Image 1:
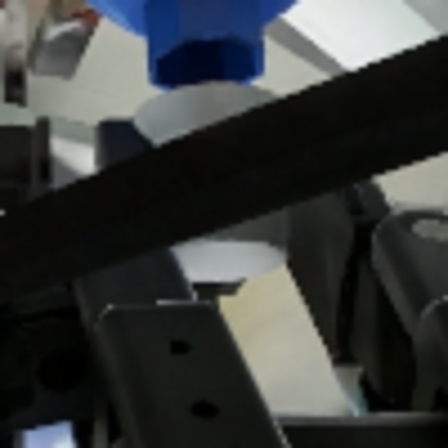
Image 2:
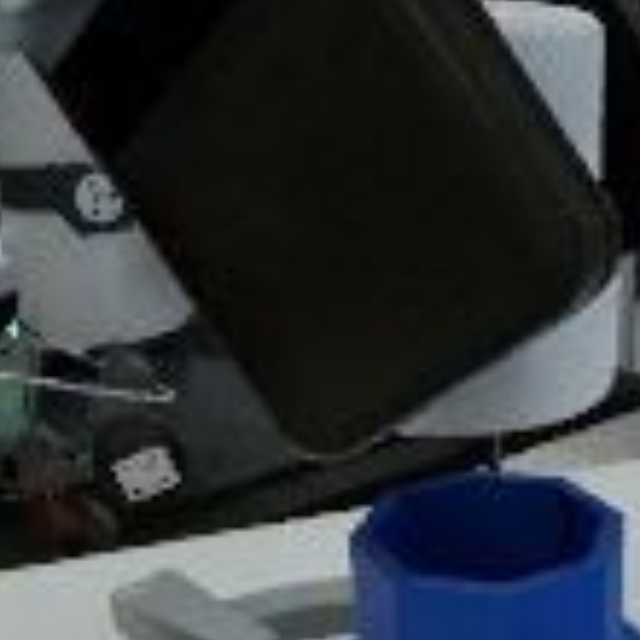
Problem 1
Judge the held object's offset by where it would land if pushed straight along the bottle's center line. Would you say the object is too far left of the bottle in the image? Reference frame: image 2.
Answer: Yes
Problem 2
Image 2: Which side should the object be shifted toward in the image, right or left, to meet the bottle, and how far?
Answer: Right, 3.7 mm
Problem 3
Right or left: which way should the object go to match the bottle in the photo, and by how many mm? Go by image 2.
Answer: Right, 3.7 mm
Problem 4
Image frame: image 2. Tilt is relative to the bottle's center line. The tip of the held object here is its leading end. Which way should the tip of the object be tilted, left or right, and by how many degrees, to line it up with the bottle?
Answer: Right, 6 degrees
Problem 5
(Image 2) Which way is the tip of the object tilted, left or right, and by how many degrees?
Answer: Left, 6 degrees
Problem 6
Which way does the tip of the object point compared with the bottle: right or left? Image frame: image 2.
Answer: Left
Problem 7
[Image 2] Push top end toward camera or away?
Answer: away
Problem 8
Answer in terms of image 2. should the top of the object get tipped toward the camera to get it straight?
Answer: no
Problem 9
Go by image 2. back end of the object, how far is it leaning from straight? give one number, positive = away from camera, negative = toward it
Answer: -3°
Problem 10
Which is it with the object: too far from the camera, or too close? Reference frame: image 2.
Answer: Too far from the camera, 1.2 mm.
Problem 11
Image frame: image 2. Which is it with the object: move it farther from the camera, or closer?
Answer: Move it closer to the camera, 1.2 mm.
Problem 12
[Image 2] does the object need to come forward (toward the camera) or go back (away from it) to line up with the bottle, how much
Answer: forward, 1.2 mm
